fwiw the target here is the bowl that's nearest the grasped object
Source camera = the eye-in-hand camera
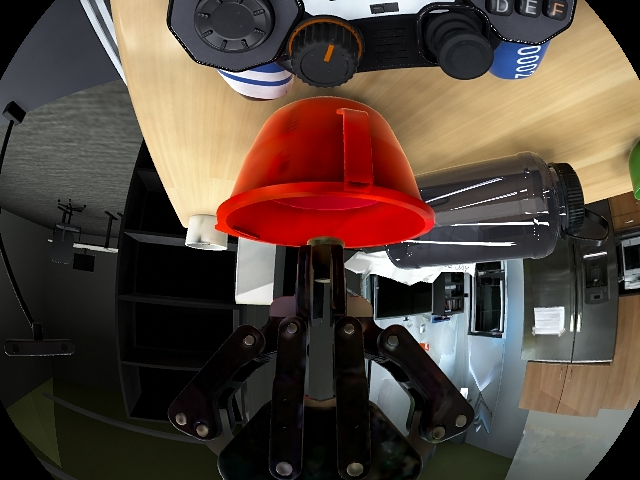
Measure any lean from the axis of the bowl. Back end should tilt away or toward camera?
away
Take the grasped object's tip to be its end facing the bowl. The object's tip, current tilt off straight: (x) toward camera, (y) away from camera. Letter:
y
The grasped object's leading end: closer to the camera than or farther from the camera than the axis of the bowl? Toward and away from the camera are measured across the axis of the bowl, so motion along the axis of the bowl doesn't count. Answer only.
closer
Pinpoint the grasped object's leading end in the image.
x=325, y=243
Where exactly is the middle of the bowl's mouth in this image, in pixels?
x=325, y=231
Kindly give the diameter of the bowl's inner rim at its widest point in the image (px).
199
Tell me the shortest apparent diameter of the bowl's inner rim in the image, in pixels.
50
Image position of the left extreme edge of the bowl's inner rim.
x=232, y=230
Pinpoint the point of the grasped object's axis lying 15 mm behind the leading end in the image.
x=325, y=269
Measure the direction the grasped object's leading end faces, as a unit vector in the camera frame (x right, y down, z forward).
[0.03, -0.93, 0.37]
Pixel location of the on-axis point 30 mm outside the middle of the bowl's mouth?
x=324, y=275
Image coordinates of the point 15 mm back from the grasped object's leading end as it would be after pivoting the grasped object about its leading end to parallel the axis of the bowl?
x=325, y=270
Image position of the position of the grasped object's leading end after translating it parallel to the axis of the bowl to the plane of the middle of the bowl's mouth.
x=326, y=219
